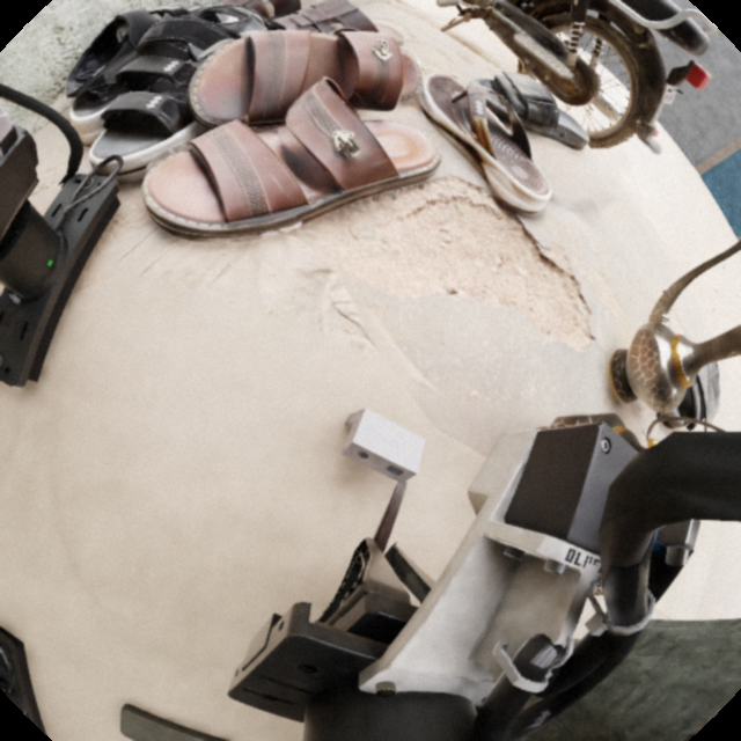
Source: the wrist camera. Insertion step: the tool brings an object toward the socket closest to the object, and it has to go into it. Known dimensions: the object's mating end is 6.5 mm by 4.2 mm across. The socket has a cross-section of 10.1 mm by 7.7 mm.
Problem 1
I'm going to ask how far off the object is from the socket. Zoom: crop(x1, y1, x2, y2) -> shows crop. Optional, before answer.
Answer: crop(340, 450, 460, 570)
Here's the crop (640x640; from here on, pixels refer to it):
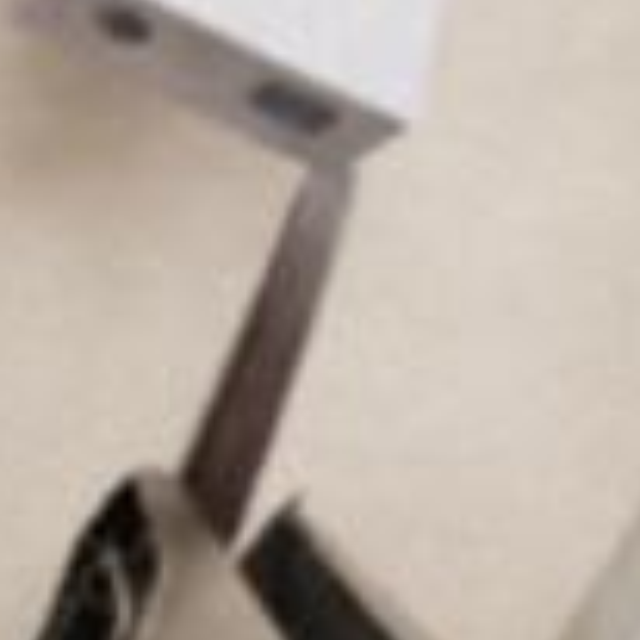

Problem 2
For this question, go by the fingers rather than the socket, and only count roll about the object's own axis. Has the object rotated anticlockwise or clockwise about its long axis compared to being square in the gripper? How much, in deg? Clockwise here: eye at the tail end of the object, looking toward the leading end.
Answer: Can't tell exactly from this view: somewhere between 15 deg clockwise and 35 deg anticlockwise. A closer look or another angle would help.

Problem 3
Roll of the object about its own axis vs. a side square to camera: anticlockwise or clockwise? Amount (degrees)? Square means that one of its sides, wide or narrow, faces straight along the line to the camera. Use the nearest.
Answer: Unclear from this view: somewhere between 24 deg clockwise and 26 deg anticlockwise. I'd look again from closer, or from another side.

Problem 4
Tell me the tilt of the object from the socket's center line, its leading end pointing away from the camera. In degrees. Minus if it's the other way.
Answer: -13

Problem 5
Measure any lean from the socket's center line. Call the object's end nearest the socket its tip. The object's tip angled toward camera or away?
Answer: toward

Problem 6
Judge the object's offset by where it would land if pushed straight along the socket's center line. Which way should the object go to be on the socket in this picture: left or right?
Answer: left

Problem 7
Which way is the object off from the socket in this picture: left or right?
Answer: right

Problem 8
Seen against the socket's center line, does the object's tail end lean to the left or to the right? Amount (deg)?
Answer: Left, 5 deg

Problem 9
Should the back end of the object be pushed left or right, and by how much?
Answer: Right, 5°

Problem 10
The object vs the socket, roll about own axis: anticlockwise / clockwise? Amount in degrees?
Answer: Can't tell exactly from this view: probably between 2 deg clockwise and 48 deg anticlockwise. A closer look or another angle would help.

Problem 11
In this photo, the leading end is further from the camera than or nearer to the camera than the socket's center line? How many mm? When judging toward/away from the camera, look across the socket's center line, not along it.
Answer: Further, 2.0 mm

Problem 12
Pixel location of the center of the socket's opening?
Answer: (290, 108)

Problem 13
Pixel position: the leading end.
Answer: (338, 162)

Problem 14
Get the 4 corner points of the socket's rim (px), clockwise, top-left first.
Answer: (237, 101), (268, 77), (345, 114), (312, 137)

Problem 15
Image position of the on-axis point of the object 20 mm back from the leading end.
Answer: (276, 325)

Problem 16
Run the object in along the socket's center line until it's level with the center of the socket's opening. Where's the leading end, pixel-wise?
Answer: (346, 131)
